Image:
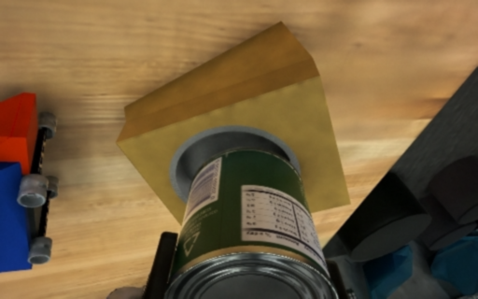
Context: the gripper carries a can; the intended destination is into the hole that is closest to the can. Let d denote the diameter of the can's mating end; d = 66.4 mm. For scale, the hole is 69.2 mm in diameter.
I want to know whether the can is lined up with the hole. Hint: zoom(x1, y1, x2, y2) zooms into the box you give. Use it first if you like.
zoom(140, 29, 410, 299)
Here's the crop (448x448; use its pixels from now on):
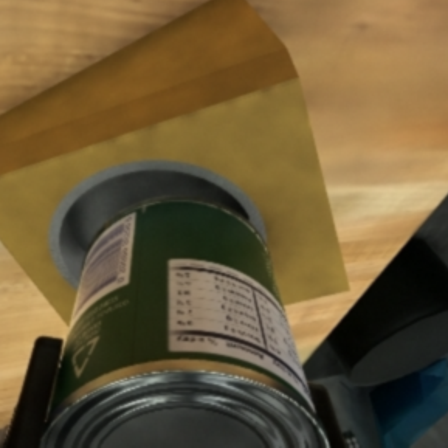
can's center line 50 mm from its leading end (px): (180, 390)
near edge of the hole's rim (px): (156, 169)
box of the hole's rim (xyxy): [59, 170, 255, 311]
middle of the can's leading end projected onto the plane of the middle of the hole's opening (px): (176, 261)
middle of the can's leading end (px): (176, 278)
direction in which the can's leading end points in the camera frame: [0.00, -0.47, 0.88]

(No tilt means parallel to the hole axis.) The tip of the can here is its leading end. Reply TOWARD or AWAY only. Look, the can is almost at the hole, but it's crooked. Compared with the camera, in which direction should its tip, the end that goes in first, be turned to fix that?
TOWARD

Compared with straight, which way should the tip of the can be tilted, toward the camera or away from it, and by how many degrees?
Toward the camera, 11.3°

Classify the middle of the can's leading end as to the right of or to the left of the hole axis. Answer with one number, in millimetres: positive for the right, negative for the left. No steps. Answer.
7

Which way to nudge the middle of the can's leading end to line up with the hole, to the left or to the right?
left
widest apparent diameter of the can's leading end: 189 px
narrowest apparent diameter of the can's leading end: 154 px
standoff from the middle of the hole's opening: 8 mm

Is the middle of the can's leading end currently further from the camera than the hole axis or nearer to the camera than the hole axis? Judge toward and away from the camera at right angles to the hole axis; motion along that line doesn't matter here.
further

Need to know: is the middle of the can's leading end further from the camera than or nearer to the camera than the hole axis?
further
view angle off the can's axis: 36.3°
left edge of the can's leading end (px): (82, 278)
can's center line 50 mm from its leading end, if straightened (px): (179, 412)
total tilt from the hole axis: 11.3°
